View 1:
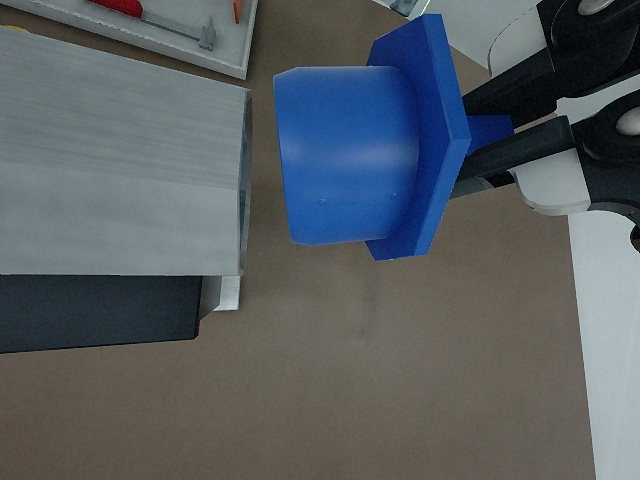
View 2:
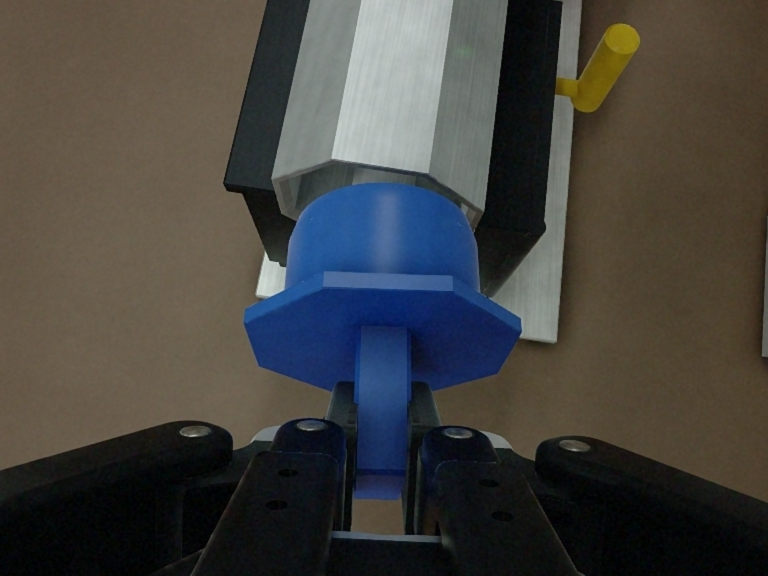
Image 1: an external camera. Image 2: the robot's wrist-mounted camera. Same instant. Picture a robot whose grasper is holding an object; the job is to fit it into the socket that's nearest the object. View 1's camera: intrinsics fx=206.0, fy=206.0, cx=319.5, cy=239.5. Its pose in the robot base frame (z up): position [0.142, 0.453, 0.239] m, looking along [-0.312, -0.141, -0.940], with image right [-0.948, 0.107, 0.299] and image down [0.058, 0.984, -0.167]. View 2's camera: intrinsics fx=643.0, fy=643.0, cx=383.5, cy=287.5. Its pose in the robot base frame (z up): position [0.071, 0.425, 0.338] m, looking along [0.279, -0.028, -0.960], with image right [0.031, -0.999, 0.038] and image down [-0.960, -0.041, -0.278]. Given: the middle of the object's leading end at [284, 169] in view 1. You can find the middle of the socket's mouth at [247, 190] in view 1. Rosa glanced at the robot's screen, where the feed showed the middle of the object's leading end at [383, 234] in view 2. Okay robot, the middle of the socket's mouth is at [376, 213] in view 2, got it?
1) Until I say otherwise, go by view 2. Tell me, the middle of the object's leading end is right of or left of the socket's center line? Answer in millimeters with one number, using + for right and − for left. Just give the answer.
2.9
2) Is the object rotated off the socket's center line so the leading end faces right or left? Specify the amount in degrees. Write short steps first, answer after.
Leading end at [383, 234]
50 mm back along its center line: [379, 420]
If it were straight, that would be at [352, 426]
The difference has a component of 24.8 px right
At about 4.26 px/mm, that's 24.8 / 4.26 = 5.8 mm
Its rear end leans asin(5.8 / 50) = 7° that way, so its leading end points left
Final answer: Left, 7°
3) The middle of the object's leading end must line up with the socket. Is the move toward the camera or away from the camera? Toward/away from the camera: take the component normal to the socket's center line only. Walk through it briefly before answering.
View 2: leading end at [383, 234], socket at [376, 213]
View 1: leading end at [284, 169], socket at [247, 190]
Let g be the gap along the axis, d the offset away from view 2's camera, and s the offset to the right in view 2
s ≈ 2.9 mm
In view 2 it looks 5.3 mm out along the axis: 0.92 g + 0.39 d = 5.3
In view 1 it looks -7.7 mm across the axis (down is positive): 0.4 d - 0.91 s = -7.7
Solving: g = 11.1 mm, d = -12.7 mm
Final answer: Away
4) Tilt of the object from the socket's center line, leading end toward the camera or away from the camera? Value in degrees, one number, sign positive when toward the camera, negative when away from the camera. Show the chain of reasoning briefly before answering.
If it were straight, the object would be seen about 69° from end-on
It's seen about 57° from end-on
Its rear end leans 69 - 57 = 12° toward the camera, so its leading end points away from the camera
Final answer: -12
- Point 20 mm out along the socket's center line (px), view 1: [303, 197]
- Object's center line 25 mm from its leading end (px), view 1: [362, 164]
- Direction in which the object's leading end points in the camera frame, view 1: [-0.99, 0.10, -0.11]
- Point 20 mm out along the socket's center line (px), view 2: [365, 279]
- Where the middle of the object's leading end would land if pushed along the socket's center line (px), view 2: [389, 197]
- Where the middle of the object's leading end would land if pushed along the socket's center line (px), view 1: [246, 163]
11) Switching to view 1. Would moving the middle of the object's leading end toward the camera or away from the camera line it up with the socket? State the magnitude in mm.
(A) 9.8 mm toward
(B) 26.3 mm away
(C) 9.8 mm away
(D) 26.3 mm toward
C
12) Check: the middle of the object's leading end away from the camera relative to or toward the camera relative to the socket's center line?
Toward
